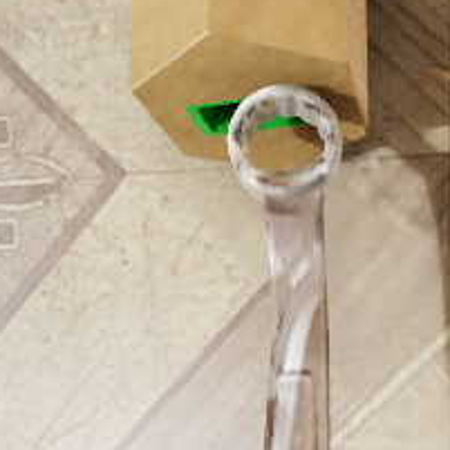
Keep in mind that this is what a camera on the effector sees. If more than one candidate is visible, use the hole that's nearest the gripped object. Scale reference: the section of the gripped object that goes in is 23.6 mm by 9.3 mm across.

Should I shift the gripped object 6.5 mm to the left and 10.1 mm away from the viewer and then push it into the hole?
Not yet. Tilt the gripped object's back end 4° toward the viewer, pivoting on its leading end. Roll it 12° anticlockwise, as seen from its back end. Then make that move, and push it straight in.
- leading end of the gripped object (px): (285, 92)
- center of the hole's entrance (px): (255, 114)
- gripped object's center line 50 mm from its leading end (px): (287, 325)
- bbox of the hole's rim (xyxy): [195, 94, 314, 133]
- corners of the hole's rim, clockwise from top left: (195, 107), (302, 94), (314, 121), (213, 133)
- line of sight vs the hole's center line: 58°
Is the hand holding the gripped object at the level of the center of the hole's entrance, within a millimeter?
yes
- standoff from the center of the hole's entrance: 0.9 mm
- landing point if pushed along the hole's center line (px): (285, 89)
